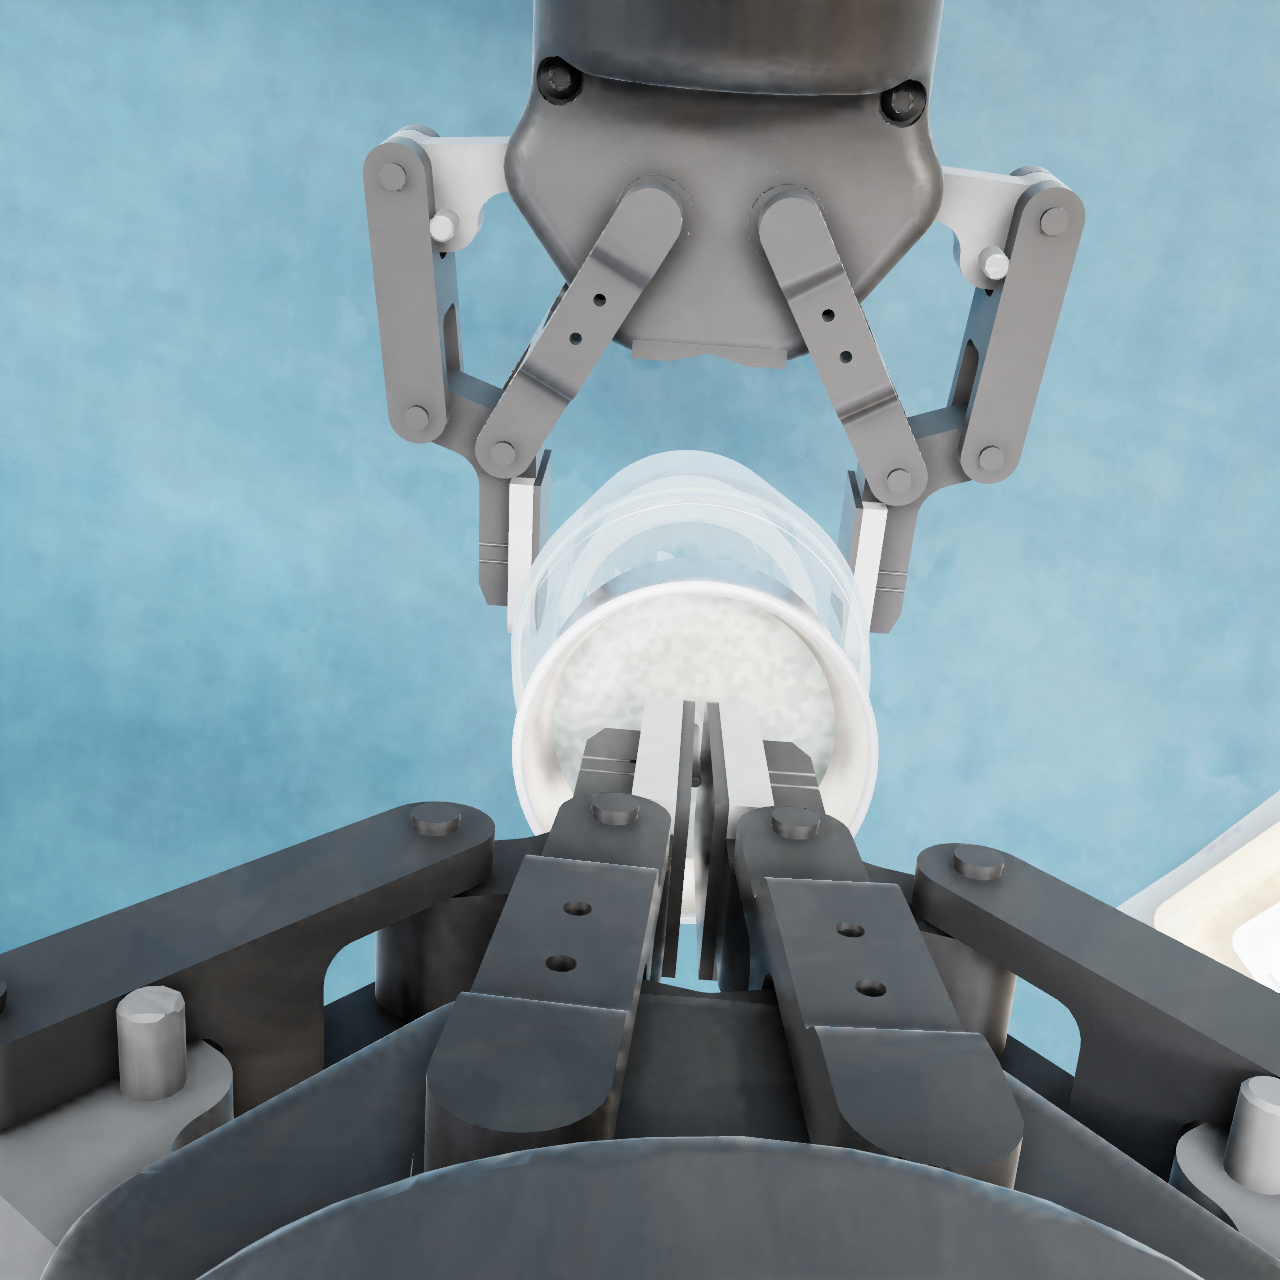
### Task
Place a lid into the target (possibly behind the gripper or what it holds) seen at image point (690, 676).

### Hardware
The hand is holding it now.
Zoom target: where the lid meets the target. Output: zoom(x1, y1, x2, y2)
zoom(450, 480, 990, 1020)
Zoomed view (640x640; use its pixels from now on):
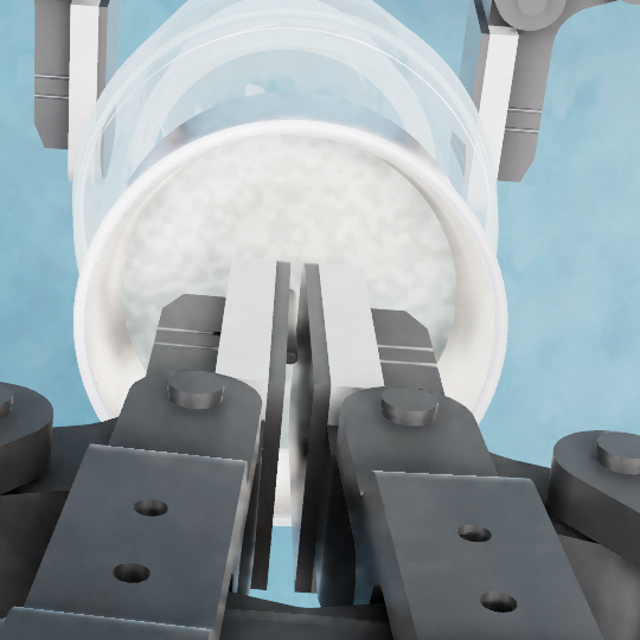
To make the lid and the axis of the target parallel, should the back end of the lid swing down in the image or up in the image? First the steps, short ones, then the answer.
Leading end at x=288, y=269
30 mm back along its center line: x=290, y=358
If it were straight, that would be at x=291, y=322
The difference has a component of 36.3 px down in the image
At about 8.73 px/mm, that's 36.3 / 8.73 = 4.2 mm
Its back end leans asin(4.2 / 30) = 8° that way, so its leading end points up in the image
Answer: up
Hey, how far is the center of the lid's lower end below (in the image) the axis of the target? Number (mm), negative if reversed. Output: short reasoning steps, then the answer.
Leading end at x=288, y=269, target at x=285, y=233
Gap along the axis ≈ 25.2 mm
Pushed straight in, it lands at x=286, y=235
Its miss has a component of 1.7 px down in the image
Scale that way ≈ 6.82 px/mm
Offset = 1.7 / 6.82 = 0.2 mm
Answer: 0.2
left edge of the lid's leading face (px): x=105, y=268
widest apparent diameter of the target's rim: 376 px
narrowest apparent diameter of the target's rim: 363 px
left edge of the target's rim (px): x=97, y=232
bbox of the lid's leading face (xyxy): [105, 90, 472, 437]
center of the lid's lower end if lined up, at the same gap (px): x=287, y=267
